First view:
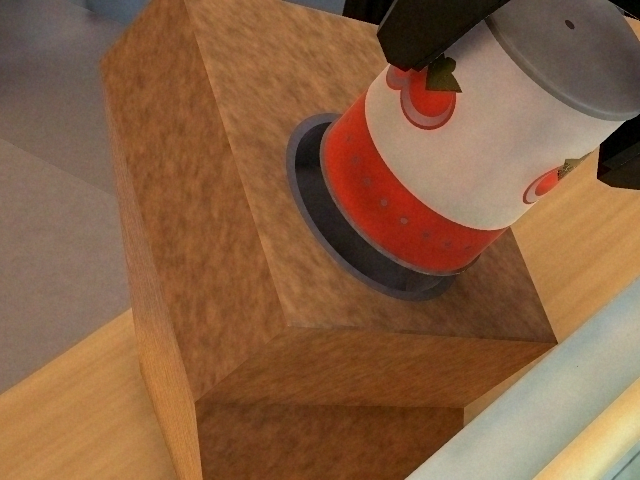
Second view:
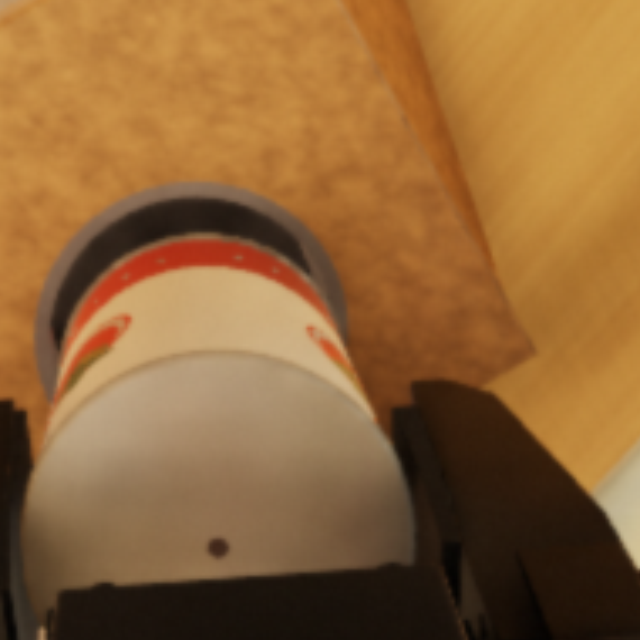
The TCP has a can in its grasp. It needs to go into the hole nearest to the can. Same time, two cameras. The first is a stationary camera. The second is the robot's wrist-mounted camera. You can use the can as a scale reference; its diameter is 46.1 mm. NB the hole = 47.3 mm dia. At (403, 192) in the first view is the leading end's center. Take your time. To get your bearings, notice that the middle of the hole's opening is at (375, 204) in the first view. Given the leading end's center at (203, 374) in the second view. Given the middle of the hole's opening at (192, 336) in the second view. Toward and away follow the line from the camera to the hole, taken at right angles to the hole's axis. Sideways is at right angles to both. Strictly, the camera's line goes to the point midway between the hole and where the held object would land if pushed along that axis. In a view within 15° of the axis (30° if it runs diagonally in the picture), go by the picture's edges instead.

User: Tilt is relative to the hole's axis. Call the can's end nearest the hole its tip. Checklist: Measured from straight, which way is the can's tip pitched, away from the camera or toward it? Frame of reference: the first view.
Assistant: The tip is pitched 2° away from the camera.
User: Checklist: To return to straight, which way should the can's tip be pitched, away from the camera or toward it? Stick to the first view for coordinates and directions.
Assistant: The tip should be pitched 2° toward the camera.
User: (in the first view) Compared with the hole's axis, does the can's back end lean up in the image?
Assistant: Yes
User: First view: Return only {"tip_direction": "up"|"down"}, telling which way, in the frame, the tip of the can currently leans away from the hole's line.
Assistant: {"tip_direction": "down"}
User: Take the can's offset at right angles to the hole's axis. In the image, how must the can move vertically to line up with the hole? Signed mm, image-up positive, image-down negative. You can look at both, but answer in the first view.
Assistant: +2.0 mm
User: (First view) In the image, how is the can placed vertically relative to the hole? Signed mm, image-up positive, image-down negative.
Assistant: -2.0 mm
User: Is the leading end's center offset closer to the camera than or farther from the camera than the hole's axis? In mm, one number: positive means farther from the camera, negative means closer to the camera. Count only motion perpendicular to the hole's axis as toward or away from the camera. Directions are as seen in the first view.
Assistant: -2.5
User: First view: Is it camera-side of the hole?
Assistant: Yes.
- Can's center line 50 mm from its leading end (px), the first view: (540, 54)
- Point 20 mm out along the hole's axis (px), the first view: (430, 157)
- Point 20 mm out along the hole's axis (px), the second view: (206, 376)
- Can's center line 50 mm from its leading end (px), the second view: (215, 511)
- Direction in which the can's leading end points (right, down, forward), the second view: [-0.01, -0.18, 0.98]
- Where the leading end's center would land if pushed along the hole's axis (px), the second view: (197, 354)
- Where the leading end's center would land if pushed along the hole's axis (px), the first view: (376, 215)
